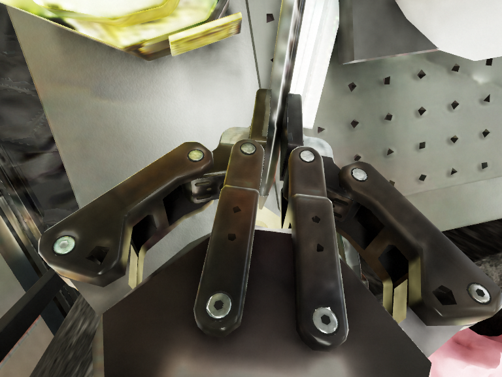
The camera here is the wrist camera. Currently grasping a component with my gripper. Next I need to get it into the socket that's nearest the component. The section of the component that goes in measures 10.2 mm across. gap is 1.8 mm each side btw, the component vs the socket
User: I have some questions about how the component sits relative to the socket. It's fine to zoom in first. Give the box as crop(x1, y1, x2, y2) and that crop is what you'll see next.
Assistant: crop(190, 120, 320, 250)
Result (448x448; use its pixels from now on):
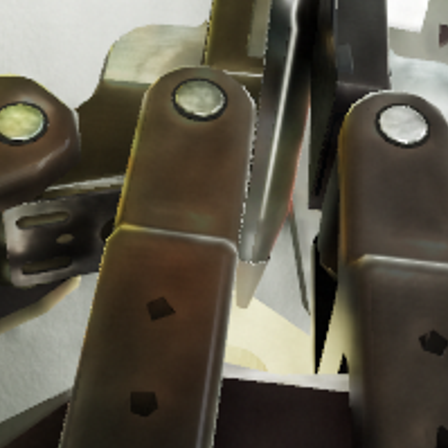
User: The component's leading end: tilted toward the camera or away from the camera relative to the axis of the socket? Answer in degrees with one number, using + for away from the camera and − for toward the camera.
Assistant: -11
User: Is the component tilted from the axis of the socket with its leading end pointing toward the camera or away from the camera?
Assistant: toward
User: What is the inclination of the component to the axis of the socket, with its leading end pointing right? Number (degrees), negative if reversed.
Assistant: -1
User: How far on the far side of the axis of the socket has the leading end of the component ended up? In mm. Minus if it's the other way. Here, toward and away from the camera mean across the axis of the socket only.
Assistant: 2
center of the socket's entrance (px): (228, 373)
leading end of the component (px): (242, 305)
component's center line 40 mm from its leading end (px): (279, 77)
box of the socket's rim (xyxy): [189, 345, 268, 403]
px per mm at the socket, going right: 5.8
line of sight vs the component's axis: 59°
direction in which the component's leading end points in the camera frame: [-0.12, 0.88, 0.46]
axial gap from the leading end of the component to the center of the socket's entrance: 14 mm
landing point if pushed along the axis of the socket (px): (233, 365)
